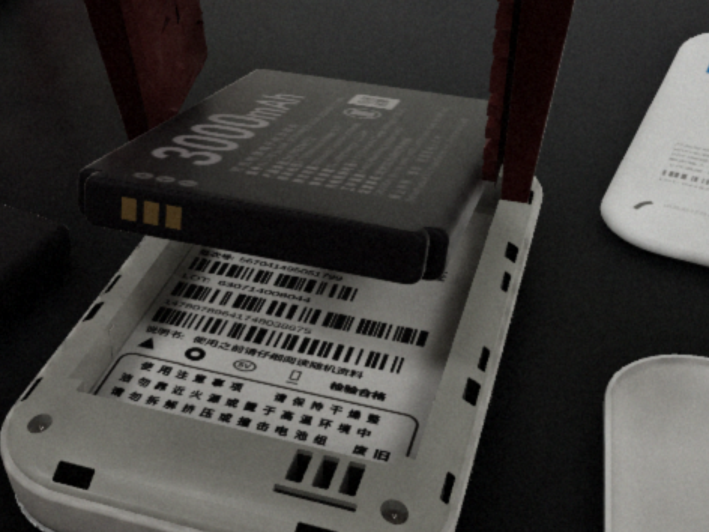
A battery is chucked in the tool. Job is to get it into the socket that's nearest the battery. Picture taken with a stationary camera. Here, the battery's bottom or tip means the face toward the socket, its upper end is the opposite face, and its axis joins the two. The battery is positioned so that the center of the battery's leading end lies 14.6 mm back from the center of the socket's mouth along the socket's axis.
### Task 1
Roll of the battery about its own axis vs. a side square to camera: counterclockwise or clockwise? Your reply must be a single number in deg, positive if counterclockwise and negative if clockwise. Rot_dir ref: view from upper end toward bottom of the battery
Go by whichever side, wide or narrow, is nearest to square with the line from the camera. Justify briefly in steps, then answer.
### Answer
Across its bottom, its midline runs from (176,151) to (481,201)
Square to the camera, that would run from (166,160) to (482,190)
So it's rolled about 14° clockwise
Answer: -14
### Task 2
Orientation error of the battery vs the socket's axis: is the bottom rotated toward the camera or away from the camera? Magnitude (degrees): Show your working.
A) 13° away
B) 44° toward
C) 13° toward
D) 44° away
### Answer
If it were straight, the battery would be seen about 60° from end-on
It's seen about 73° from end-on
Its upper end leans 73 - 60 = 13° away from the camera, so its bottom points toward the camera
Answer: C
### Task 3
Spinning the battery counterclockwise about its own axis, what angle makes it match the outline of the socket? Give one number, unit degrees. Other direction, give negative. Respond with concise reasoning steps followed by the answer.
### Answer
Across its bottom, its midline runs from (176,151) to (481,201)
Matched to the socket, that would run from (176,150) to (481,201)
So it's rolled about 0°
Answer: 0
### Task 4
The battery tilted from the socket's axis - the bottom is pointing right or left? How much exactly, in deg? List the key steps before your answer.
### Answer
Bottom at (323,175)
10 mm back along its center line: (329,110)
If it were straight, that would be at (325,115)
The difference has a component of 4.2 px right
At about 6.75 px/mm, that's 4.2 / 6.75 = 0.6 mm
Its upper end leans asin(0.6 / 10) = 3° that way, so its bottom points left
Answer: left, 3°
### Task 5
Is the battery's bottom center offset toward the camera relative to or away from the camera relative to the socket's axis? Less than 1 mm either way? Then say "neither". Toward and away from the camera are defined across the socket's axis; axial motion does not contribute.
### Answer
away
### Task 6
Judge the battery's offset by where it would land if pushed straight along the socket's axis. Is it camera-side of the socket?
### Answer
No.
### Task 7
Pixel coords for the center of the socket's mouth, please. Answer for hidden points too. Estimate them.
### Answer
(311,270)
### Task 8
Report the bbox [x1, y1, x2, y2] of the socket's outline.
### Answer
[56, 136, 508, 475]
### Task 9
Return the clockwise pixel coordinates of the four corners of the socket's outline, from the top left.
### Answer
(245,136), (508,178), (413,475), (56,390)
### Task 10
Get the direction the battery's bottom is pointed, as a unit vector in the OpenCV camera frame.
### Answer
[-0.07, 0.90, 0.42]
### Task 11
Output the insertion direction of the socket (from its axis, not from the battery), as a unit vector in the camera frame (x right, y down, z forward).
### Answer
[0.01, 0.79, 0.61]
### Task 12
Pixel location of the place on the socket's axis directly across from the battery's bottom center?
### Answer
(314,190)
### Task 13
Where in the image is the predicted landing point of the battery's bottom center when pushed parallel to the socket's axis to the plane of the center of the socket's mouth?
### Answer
(320,254)
